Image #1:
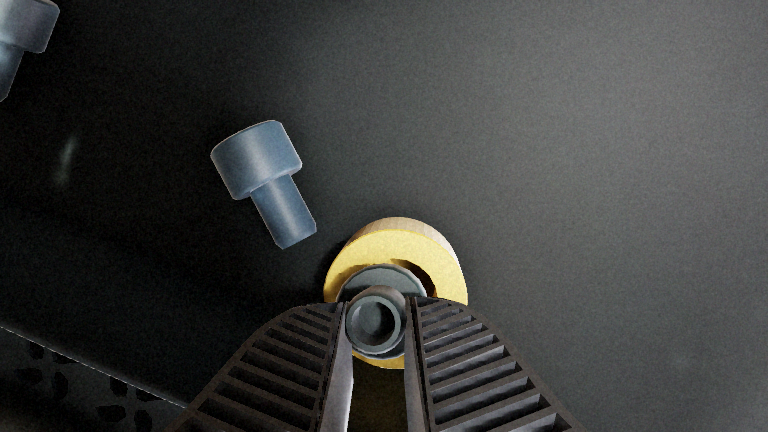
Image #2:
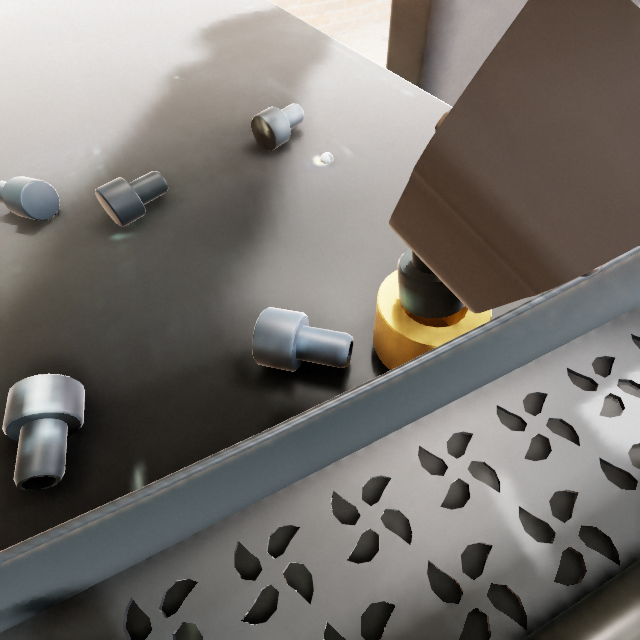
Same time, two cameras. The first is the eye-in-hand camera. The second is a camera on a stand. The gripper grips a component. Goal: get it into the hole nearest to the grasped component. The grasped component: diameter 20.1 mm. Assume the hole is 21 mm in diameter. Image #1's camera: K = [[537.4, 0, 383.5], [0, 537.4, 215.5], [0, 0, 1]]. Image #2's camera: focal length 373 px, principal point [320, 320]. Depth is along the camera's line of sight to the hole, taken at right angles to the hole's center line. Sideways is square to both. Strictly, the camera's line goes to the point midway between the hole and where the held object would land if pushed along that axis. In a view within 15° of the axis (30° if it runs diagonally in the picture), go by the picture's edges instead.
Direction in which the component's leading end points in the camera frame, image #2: [0.19, 0.70, 0.69]
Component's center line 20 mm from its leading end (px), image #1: [378, 316]
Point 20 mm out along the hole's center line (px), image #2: [447, 253]
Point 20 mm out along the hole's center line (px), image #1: [390, 328]
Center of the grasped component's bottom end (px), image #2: [432, 297]
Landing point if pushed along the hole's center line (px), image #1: [386, 301]

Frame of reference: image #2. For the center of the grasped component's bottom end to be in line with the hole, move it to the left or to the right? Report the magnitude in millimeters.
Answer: Right, 1 mm
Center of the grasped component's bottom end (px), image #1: [385, 305]
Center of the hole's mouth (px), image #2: [433, 300]
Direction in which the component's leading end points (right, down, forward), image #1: [0.07, 0.06, 1.00]
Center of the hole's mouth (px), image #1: [394, 300]

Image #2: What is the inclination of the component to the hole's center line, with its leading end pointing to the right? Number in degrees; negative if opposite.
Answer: 11
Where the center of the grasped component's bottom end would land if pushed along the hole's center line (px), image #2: [430, 304]

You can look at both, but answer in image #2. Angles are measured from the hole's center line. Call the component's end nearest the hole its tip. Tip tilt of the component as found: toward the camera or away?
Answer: As found, the tip is tilted 3° toward the camera.

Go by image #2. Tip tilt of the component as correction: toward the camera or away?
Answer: As correction, the tip should be tilted 3° away from the camera.

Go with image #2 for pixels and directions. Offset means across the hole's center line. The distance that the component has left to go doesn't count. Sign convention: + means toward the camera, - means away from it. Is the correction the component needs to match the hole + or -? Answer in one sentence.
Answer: The correction is -.

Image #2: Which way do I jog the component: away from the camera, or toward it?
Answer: away

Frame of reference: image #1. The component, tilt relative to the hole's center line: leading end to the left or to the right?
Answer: Right

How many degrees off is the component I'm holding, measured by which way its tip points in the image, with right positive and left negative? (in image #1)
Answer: 3°
